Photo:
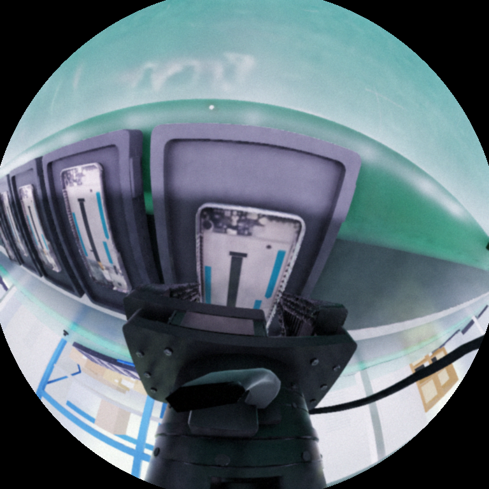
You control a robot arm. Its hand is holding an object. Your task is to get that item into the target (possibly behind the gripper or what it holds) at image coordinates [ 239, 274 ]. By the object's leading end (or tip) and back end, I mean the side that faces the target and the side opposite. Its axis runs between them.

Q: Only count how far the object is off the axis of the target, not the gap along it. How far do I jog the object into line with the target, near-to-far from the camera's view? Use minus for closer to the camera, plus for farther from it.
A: -12.5 mm
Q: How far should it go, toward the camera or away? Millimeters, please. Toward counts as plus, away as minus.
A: +12.5 mm
